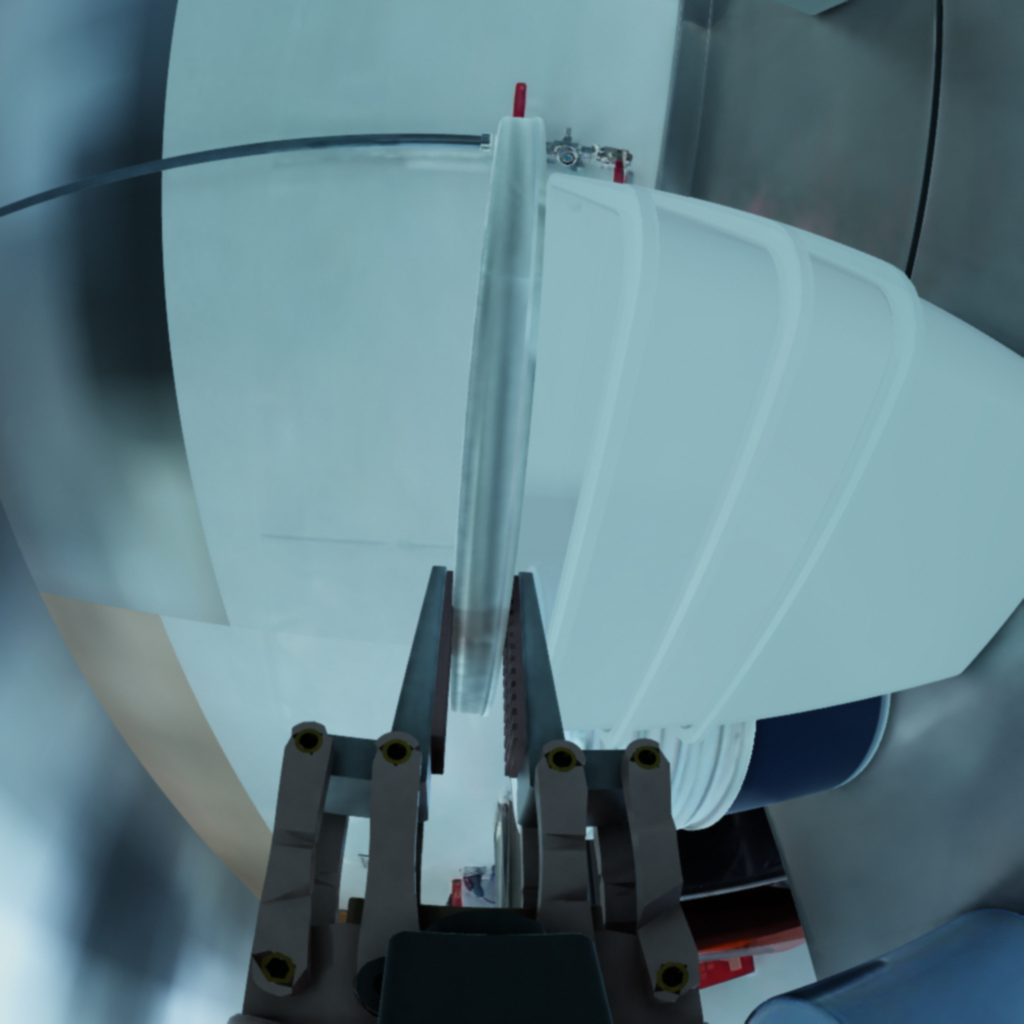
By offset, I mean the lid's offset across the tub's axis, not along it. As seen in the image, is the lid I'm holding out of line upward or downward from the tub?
upward
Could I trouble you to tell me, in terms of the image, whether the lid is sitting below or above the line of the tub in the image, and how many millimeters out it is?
Above, 1.8 mm
